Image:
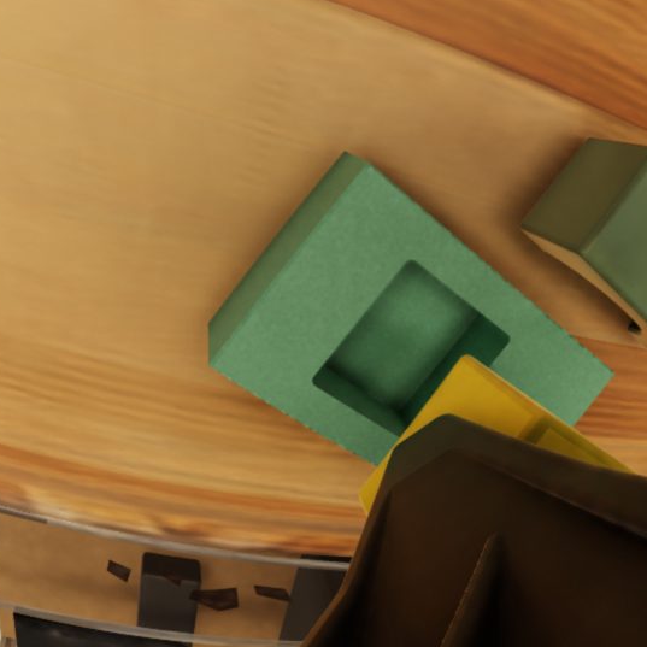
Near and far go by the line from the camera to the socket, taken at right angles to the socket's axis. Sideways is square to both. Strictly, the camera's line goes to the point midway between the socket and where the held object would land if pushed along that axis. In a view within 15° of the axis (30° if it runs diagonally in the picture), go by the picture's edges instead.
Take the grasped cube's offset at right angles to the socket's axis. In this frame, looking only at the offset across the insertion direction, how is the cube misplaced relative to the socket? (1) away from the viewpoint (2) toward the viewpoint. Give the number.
1
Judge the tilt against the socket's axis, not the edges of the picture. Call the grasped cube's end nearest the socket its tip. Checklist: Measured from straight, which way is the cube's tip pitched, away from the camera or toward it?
The tip is pitched 7° away from the camera.
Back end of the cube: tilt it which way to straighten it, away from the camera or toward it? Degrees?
Away from the camera, 7°
